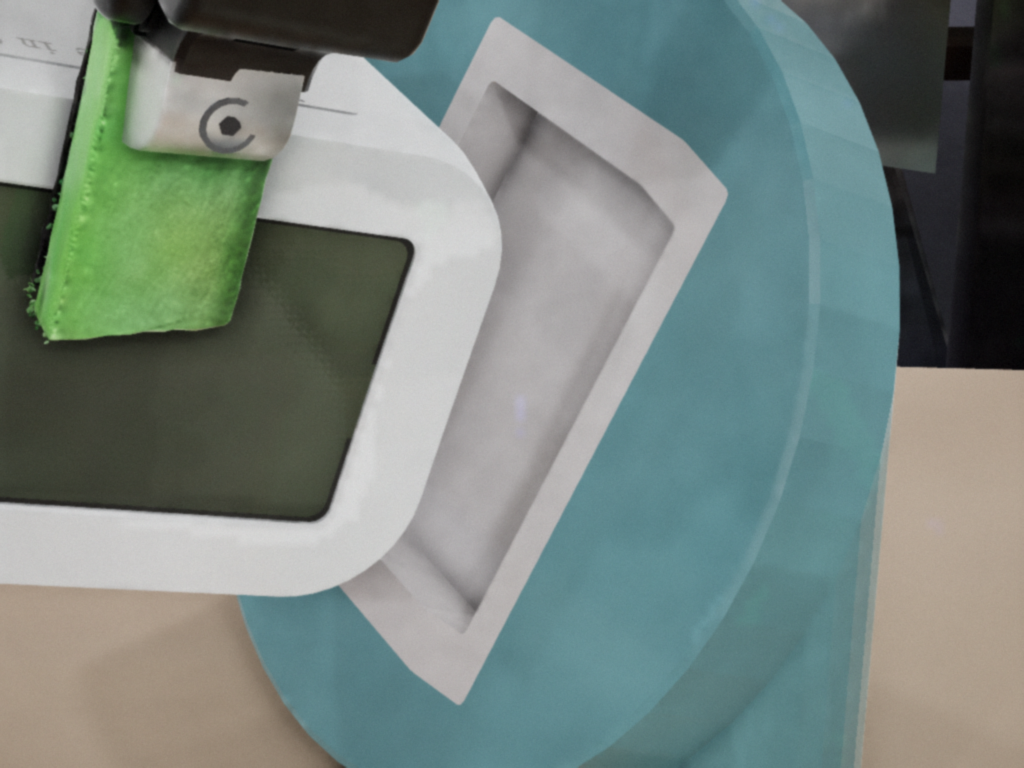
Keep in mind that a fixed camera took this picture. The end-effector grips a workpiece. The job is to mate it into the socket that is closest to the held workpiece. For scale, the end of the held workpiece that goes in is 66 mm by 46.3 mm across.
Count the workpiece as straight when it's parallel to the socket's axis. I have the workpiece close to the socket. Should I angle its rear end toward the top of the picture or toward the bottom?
Top
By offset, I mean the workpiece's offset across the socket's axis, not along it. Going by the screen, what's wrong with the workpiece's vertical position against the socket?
It's high
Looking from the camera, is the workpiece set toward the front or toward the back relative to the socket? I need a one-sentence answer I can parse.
It is set toward the back.
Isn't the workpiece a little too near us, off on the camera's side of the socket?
No
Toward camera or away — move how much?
1.0 mm toward the camera.
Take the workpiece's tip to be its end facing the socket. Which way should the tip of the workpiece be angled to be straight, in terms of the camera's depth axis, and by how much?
Away from the camera, 9.6°
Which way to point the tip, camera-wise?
Away from the camera.
